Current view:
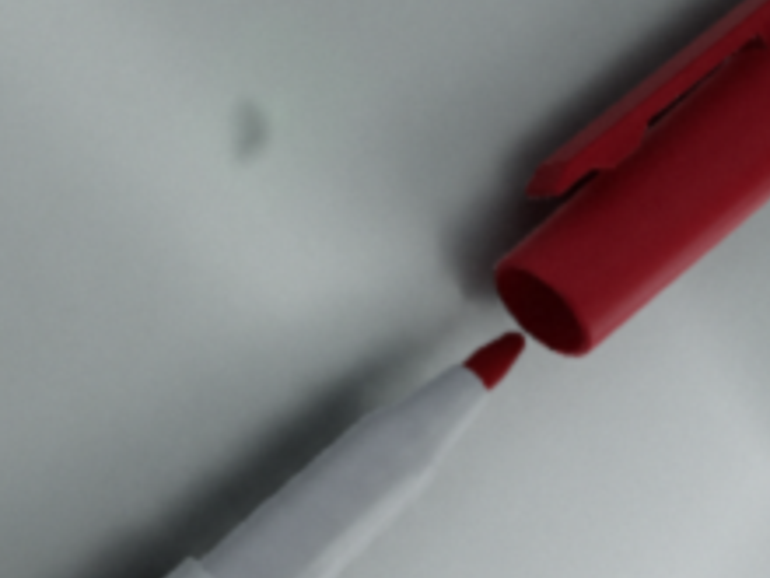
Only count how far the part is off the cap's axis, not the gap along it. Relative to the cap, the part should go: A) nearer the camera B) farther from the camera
A
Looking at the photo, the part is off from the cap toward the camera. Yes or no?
No
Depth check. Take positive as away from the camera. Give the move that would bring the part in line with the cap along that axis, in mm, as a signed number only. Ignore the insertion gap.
-3
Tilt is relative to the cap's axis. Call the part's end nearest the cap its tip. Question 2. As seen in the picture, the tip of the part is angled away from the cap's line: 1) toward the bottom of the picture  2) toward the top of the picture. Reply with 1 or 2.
2
